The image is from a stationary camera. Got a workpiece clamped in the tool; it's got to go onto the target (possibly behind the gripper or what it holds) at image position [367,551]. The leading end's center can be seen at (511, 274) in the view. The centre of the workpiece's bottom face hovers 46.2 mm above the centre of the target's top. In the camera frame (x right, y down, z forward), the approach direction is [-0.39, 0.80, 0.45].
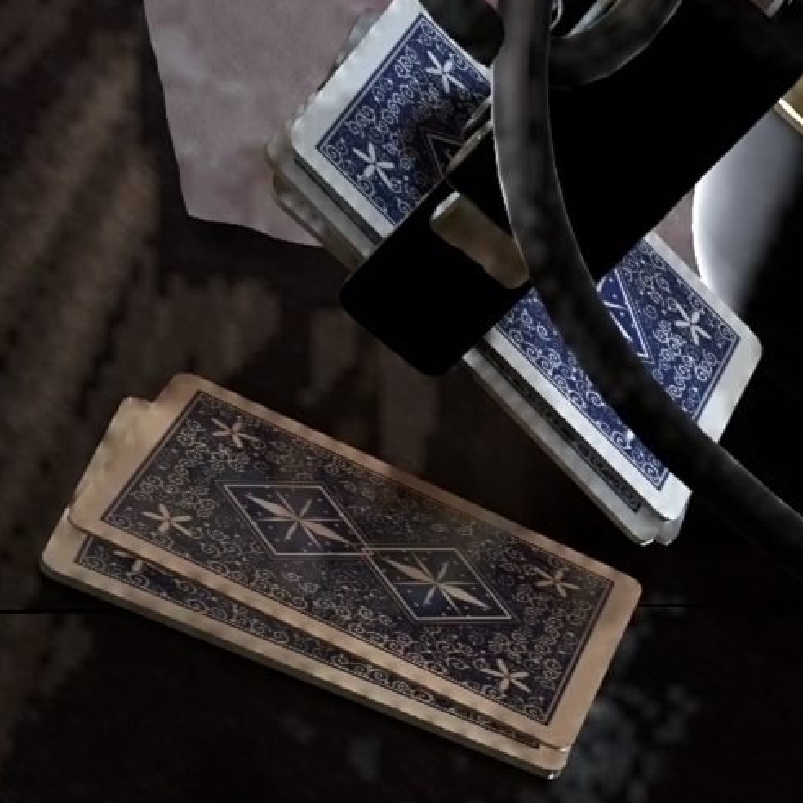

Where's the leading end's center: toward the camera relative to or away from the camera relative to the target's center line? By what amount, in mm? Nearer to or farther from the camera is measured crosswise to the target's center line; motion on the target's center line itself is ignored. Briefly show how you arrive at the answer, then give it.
Leading end at (511, 274), target at (367, 551)
Gap along the axis ≈ 46.2 mm
Pushed straight on, it lands at (415, 498)
Its miss has a component of 67.3 px away from the camera
Scale that way ≈ 2.82 px/mm
Offset = 67.3 / 2.82 = 23.9 mm
Answer: Away, 23.9 mm

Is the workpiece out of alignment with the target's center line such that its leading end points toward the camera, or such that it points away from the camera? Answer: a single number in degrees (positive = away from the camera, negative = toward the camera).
10

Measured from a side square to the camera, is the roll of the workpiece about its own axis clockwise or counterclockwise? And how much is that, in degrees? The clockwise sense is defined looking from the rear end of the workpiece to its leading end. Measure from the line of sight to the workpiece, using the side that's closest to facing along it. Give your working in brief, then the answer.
Across its leading end, its midline runs from (313, 80) to (703, 462)
Square to the camera, that would run from (332, 62) to (689, 484)
So it's rolled about 10° counterclockwise
Answer: Counterclockwise, 10°

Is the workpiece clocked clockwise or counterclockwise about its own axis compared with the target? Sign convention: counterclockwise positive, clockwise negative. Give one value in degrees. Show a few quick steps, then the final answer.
Across its leading end, its midline runs from (313, 80) to (703, 462)
Matched to the target, that would run from (315, 77) to (702, 465)
So it's rolled about 1° counterclockwise
Answer: 1

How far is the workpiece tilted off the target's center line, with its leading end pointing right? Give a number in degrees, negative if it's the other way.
-22

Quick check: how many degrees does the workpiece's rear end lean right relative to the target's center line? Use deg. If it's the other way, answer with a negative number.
22

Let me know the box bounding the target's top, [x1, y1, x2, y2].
[60, 365, 647, 753]

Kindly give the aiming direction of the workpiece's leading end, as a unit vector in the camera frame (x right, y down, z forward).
[-0.68, 0.51, 0.52]

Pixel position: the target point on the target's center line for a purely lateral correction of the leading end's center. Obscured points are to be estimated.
(465, 321)

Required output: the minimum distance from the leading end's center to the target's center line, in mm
24.2 mm
